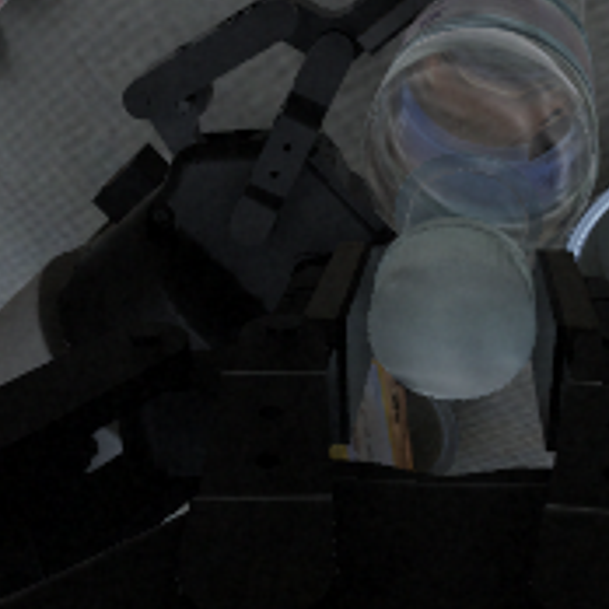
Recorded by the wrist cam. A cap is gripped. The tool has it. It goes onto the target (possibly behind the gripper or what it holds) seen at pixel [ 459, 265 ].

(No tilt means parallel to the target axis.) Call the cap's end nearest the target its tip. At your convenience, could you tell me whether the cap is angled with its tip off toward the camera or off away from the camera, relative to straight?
Away

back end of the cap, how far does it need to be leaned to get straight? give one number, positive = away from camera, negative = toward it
+10°

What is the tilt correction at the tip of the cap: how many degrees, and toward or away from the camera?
10° toward the camera

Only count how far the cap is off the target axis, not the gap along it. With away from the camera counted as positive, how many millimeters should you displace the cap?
-2 mm
